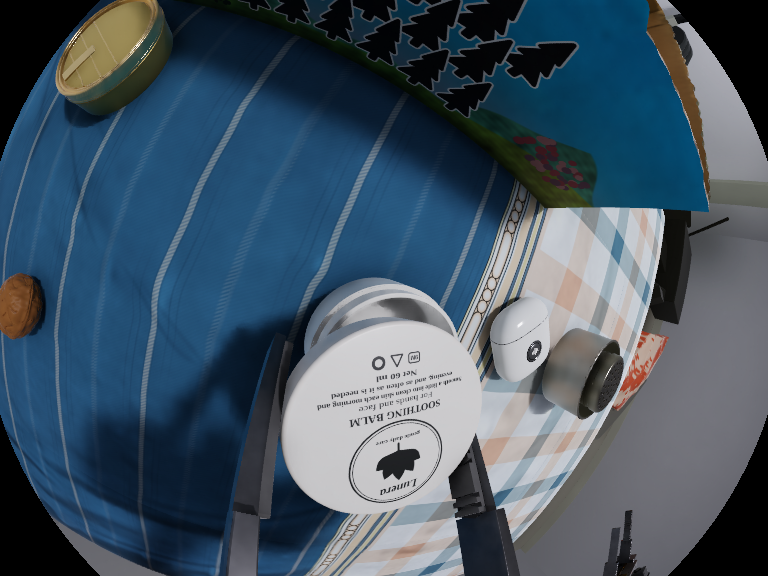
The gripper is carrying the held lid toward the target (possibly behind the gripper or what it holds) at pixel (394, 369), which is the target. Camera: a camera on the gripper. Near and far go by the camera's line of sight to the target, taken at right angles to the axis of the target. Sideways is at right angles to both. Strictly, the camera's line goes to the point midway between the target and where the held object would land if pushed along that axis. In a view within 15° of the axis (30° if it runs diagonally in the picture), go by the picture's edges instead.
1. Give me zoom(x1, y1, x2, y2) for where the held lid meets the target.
zoom(170, 70, 570, 470)
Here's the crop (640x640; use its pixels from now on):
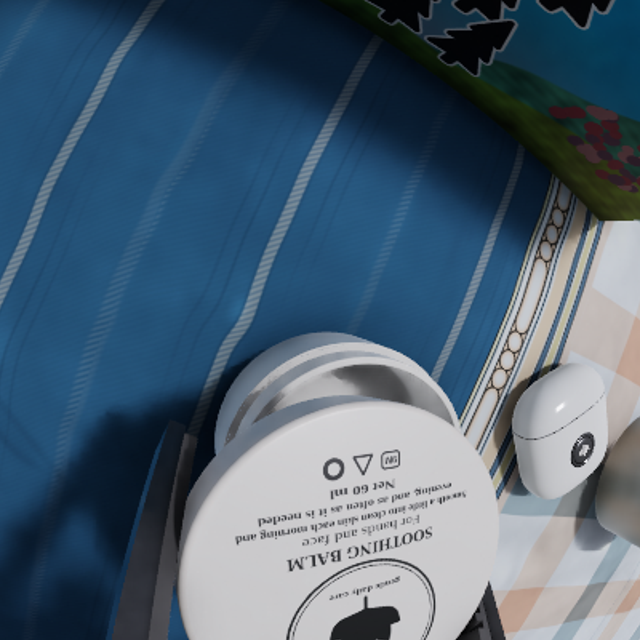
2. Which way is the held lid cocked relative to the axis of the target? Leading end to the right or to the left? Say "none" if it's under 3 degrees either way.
Left
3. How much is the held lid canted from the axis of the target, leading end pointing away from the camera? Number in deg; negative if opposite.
6
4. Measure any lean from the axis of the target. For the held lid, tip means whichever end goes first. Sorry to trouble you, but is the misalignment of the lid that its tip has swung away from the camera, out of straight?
Yes
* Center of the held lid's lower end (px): [339, 555]
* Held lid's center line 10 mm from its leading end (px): [360, 575]
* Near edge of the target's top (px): [293, 379]
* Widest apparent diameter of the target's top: 245 px
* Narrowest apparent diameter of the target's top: 204 px
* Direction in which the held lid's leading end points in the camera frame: [-0.41, 0.01, 0.91]
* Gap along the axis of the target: 22.1 mm
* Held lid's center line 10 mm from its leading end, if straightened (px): [356, 583]
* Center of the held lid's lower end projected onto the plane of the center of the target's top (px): [310, 507]
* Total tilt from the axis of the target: 11 degrees
